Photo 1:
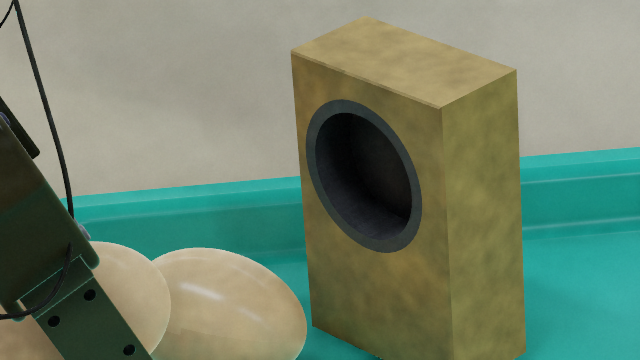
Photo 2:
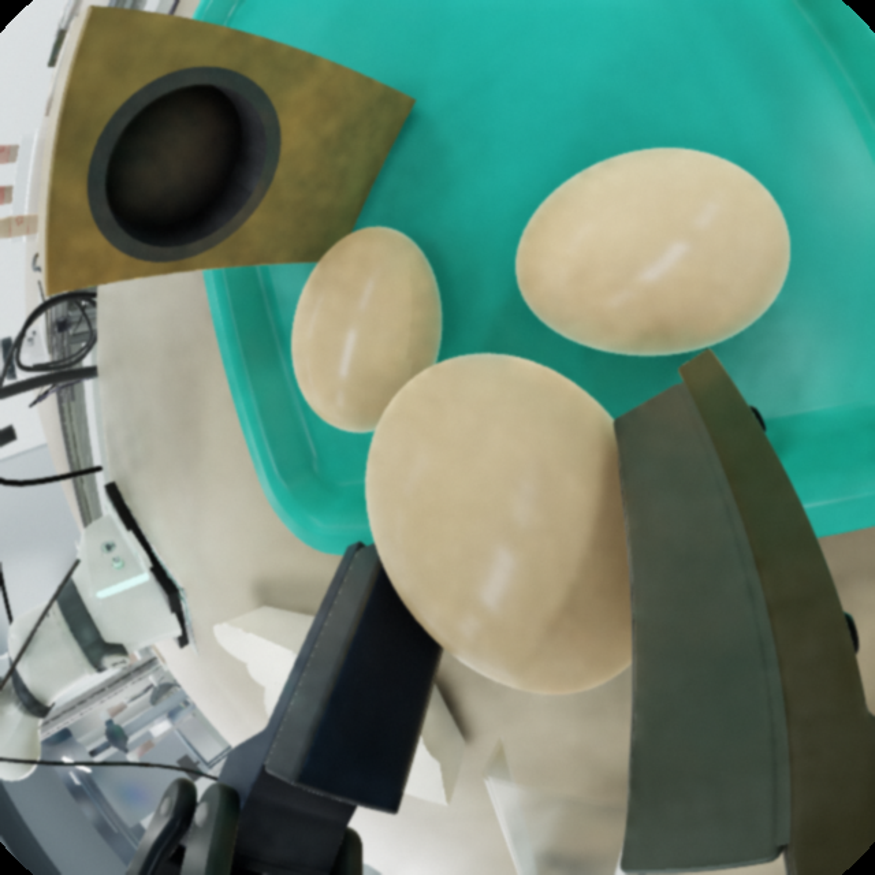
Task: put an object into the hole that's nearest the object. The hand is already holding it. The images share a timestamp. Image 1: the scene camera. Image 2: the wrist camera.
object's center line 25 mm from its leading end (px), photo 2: [510, 511]
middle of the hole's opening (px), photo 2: [190, 168]
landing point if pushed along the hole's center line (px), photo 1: [351, 191]
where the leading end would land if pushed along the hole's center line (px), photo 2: [209, 190]
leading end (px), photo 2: [422, 371]
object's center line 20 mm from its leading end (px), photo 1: [102, 308]
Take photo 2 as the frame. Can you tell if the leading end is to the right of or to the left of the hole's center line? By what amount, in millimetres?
2 mm right
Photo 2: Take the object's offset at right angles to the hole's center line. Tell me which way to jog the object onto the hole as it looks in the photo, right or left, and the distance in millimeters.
Left, 2 millimeters
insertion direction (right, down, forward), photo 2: [-0.71, -0.67, 0.22]
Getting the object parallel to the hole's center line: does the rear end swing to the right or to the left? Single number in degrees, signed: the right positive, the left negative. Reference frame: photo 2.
10.3
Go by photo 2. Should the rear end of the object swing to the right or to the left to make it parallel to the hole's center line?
right
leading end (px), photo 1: [166, 287]
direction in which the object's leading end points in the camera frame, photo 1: [0.91, -0.29, 0.30]
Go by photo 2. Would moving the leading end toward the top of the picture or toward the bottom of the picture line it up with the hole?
up
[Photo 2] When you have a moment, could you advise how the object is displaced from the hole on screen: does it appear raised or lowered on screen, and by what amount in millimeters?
Lowered, 9 mm
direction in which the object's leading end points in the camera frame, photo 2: [-0.53, -0.84, -0.04]
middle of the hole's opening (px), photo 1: [362, 176]
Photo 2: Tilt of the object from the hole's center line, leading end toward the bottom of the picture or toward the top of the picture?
up
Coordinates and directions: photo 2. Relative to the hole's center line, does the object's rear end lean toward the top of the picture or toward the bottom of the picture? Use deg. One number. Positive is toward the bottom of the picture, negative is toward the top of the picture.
17.8
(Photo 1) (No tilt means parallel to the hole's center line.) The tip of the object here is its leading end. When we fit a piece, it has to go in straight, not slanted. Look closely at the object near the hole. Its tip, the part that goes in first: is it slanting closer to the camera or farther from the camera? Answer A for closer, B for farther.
A
